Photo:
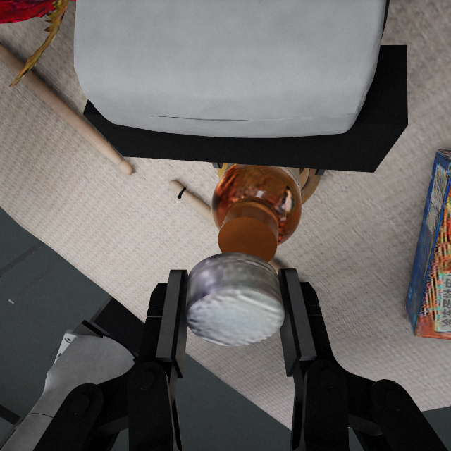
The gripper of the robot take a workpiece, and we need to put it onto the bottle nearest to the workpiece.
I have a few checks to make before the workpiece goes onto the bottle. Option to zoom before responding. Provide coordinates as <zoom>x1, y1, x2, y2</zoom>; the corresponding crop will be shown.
<zoom>120, 170, 330, 380</zoom>
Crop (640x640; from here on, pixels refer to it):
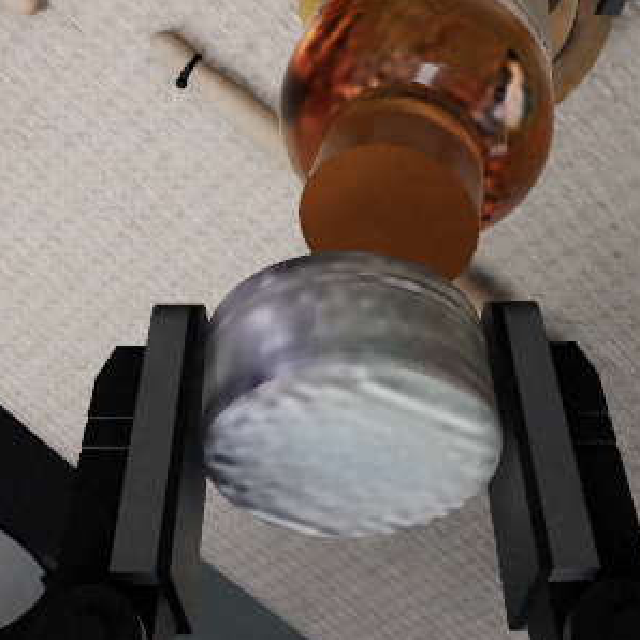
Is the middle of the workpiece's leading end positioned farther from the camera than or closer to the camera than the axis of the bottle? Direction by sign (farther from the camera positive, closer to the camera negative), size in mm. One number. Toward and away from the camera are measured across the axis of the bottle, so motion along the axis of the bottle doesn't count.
-3.4
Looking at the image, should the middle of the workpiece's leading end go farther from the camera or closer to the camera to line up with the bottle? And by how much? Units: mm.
3.4 mm farther
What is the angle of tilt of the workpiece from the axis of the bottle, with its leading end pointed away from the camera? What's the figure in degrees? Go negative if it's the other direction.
-5
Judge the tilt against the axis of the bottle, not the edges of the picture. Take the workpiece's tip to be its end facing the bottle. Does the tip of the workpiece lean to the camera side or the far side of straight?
It leans to the camera side, by 5°.
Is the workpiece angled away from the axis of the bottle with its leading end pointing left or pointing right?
Left
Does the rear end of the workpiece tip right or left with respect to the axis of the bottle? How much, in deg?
15° right
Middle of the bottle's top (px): (386, 225)
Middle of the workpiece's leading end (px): (344, 349)
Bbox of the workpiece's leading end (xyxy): [204, 249, 483, 432]
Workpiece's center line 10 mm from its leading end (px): (345, 406)
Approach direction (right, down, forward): [0.23, -0.50, 0.84]
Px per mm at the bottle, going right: 5.4
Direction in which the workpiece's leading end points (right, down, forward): [-0.01, -0.62, 0.78]
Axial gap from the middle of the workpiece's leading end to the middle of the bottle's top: 38.7 mm
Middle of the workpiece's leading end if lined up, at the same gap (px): (344, 367)
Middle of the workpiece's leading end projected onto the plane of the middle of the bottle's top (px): (387, 209)
